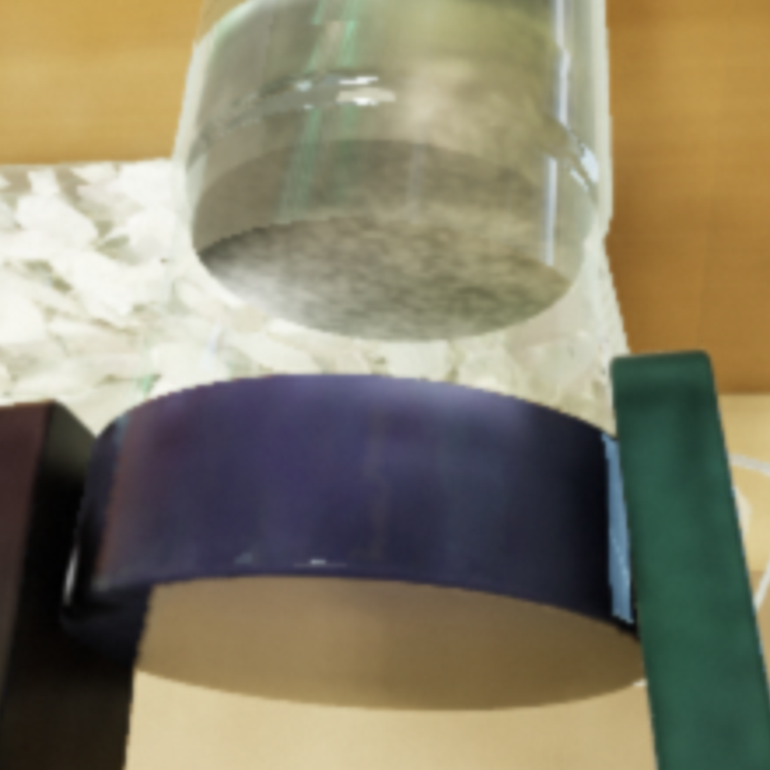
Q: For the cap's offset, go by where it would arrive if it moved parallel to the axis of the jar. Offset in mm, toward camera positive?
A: 3.0 mm
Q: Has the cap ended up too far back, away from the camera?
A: No
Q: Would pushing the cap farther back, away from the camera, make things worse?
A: No
